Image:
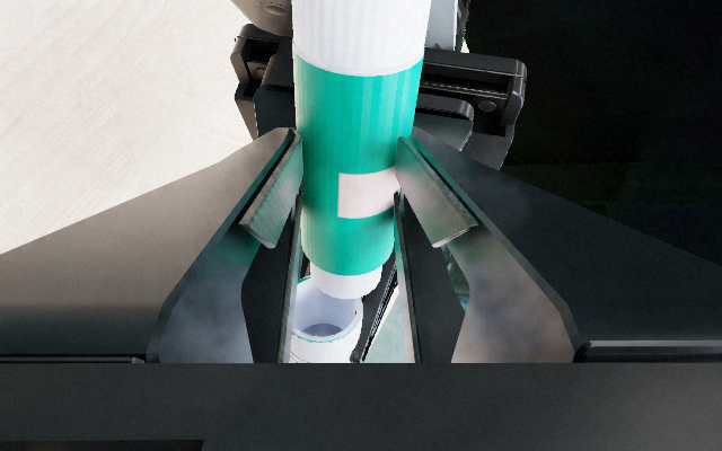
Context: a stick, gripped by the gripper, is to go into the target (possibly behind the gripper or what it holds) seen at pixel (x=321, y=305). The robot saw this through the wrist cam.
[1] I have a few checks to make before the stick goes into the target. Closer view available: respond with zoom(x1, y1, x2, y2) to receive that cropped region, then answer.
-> zoom(130, 50, 530, 450)
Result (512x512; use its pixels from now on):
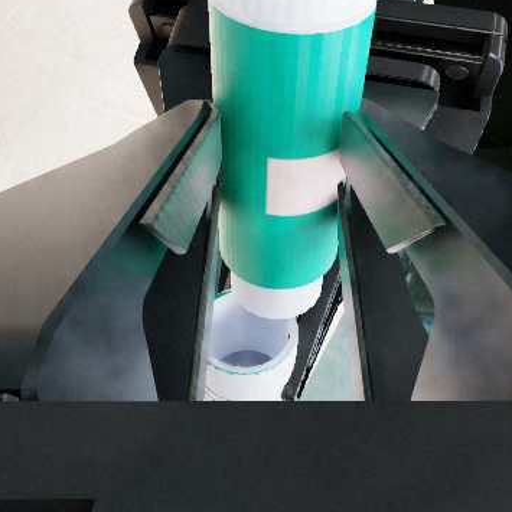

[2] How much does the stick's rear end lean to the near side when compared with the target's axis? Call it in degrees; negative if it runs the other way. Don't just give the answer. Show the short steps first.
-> If it were straight, the stick would be seen about 38° from end-on
It's seen about 39° from end-on
Its rear end leans 39 - 38 = 1° to the far side, so its leading end points to the near side
So: -1

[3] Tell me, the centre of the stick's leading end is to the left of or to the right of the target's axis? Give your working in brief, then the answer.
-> Leading end at (276, 281), target at (245, 327)
Gap along the axis ≈ 14.8 mm
Pushed straight in, it lands at (274, 320)
Its miss has a component of 28.9 px right
Scale that way ≈ 4.25 px/mm
Offset = 28.9 / 4.25 = 6.8 mm
So: right

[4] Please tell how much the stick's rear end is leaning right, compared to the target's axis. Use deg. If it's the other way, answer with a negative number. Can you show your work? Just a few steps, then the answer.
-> Leading end at (276, 281)
50 mm back along its center line: (287, 86)
If it were straight, that would be at (285, 89)
The difference has a component of 1.7 px right
At about 6.23 px/mm, that's 1.7 / 6.23 = 0.3 mm
Its rear end leans asin(0.3 / 50) = 0° that way
So: 0

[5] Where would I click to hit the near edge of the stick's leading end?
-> (276, 319)

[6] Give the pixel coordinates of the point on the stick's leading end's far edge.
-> (276, 247)

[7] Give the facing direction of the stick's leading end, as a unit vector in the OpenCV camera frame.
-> [-0.06, 0.70, 0.72]

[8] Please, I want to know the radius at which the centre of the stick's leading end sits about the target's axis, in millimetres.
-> 7.1
